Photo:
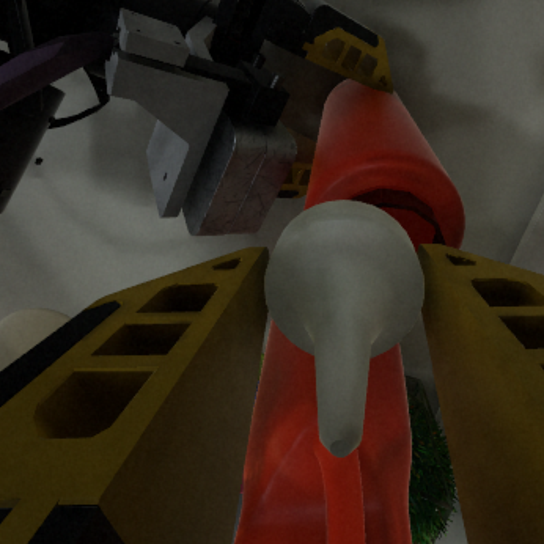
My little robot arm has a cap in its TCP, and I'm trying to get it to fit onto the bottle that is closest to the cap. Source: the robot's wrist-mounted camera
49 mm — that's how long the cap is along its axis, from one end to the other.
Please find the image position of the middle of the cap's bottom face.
[344, 267]
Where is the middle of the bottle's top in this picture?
[387, 254]
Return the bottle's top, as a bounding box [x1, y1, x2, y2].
[329, 204, 446, 299]
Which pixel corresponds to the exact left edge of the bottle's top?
[329, 259]
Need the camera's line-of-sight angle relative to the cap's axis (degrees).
29
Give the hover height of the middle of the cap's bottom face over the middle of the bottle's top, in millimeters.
5.3
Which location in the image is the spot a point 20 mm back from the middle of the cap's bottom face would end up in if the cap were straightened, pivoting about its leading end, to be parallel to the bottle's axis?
[345, 327]
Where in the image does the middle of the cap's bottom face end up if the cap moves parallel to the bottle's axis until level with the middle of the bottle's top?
[344, 254]
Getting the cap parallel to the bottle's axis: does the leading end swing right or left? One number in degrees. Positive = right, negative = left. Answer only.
0
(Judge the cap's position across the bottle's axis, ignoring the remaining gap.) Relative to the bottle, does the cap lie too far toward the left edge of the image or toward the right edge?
It lies too far toward the left edge.
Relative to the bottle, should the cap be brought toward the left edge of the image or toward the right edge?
It should be brought toward the right edge.
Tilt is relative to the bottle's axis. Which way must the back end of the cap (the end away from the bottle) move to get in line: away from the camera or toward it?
Away from the camera
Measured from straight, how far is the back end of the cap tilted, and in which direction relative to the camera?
11°, toward the camera
